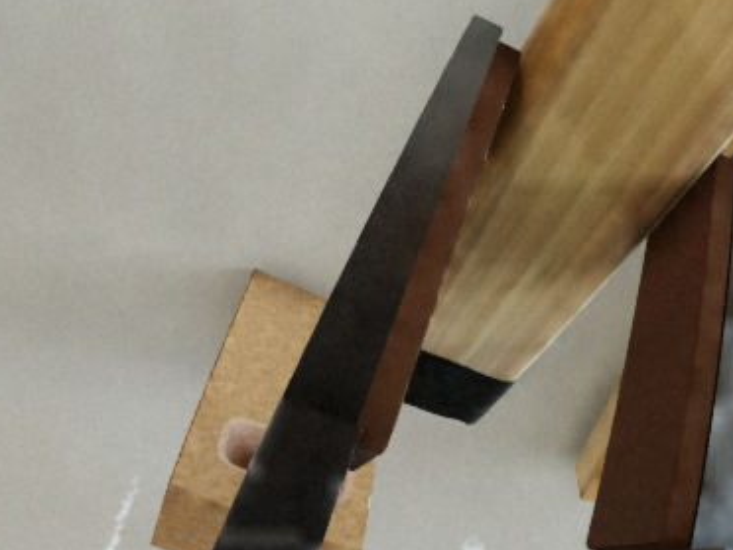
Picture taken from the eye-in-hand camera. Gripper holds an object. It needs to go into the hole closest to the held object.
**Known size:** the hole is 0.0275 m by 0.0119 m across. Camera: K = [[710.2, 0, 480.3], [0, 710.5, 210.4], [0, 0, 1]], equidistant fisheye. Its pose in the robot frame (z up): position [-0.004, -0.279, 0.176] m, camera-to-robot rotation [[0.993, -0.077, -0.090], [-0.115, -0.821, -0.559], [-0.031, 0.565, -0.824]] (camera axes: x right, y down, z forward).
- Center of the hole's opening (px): [287, 460]
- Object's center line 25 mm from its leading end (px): [468, 315]
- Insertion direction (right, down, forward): [-0.46, 0.72, 0.51]
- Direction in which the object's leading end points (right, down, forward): [-0.39, 0.63, 0.67]
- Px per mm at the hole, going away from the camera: 3.8
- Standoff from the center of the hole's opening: 35.5 mm
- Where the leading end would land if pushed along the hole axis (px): [352, 474]
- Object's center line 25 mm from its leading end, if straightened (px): [480, 298]
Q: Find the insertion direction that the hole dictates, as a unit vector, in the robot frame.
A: [-0.56, -0.83, 0.00]
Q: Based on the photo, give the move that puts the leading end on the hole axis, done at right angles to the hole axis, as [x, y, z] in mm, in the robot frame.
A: [-12.3, 8.4, 2.4]
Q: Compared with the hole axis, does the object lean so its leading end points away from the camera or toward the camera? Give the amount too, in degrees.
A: 12° away
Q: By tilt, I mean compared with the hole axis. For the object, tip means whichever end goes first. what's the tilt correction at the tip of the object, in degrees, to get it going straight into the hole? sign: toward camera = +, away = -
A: +12°
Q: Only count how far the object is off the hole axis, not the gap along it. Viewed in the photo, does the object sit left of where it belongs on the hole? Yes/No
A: No
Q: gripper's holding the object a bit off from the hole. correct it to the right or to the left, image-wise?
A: to the left
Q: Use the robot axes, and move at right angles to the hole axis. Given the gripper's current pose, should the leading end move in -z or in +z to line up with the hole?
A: +z
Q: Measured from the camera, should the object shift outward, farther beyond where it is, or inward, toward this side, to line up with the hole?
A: Inward
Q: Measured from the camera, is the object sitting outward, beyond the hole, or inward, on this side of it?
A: Outward
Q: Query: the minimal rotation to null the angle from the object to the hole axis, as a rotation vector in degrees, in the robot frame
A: [-9, 6, -4]
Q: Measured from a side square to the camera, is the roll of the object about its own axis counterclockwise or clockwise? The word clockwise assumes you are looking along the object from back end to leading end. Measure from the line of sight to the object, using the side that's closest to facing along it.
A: Counterclockwise
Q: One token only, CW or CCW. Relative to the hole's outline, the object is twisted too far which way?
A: CW
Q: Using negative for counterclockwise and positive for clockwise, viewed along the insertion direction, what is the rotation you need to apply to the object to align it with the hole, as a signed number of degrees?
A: -3°
